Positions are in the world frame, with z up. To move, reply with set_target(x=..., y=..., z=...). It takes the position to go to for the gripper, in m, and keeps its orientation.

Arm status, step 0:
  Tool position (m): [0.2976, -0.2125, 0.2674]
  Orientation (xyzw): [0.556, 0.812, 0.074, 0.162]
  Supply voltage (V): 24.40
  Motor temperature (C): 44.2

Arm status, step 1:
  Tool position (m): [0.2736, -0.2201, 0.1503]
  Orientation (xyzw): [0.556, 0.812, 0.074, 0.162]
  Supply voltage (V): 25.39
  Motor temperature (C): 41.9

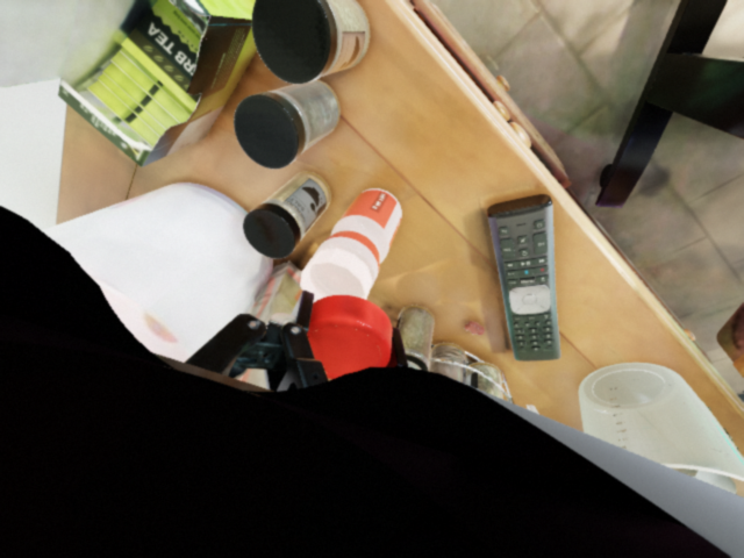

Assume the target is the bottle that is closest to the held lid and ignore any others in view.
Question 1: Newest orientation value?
[0.556, 0.812, 0.074, 0.162]
